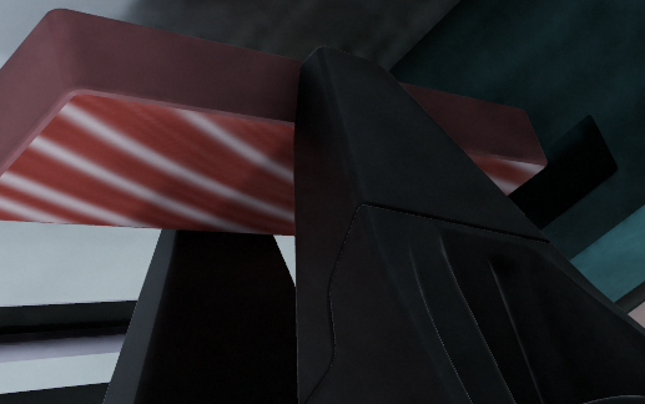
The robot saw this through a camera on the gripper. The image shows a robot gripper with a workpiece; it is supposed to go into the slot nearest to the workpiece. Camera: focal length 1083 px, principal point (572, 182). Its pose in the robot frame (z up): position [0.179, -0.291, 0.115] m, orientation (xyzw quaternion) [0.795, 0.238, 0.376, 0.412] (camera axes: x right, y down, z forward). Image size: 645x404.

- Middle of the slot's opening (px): (549, 185)
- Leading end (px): (484, 178)
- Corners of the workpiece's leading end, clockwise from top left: (422, 191), (528, 108), (552, 164), (442, 245)
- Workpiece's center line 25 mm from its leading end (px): (366, 163)
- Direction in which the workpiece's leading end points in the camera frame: [0.59, 0.08, 0.81]
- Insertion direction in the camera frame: [0.60, 0.07, 0.79]
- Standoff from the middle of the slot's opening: 11.6 mm
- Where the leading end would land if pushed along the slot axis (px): (531, 183)
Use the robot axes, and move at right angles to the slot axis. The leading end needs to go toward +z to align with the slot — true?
Yes
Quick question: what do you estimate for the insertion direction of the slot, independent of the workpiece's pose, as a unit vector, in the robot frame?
[1.00, 0.00, 0.00]
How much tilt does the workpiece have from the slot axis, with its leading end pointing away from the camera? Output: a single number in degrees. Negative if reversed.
1.1
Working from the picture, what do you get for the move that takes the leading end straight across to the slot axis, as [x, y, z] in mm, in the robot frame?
[0.0, 3.0, 2.3]
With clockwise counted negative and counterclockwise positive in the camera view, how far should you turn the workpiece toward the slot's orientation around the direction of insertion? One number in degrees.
+1.9°
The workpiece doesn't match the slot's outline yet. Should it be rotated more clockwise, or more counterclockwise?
It should be rotated more counterclockwise.
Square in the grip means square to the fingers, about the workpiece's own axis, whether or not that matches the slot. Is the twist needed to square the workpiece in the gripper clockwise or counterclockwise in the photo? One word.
counterclockwise
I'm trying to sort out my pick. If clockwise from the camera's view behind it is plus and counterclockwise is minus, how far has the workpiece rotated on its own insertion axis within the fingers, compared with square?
3.2°
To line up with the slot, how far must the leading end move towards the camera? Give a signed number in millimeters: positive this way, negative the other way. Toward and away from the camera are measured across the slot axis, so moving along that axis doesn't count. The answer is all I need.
3.8
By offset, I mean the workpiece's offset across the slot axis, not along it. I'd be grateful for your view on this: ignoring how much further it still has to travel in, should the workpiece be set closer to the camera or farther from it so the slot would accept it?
closer
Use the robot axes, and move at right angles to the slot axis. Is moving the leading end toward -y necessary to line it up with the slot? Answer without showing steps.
No
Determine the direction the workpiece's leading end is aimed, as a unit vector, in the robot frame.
[1.00, -0.03, 0.00]
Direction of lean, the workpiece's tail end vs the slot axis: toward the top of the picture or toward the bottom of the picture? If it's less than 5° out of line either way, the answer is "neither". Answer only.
neither
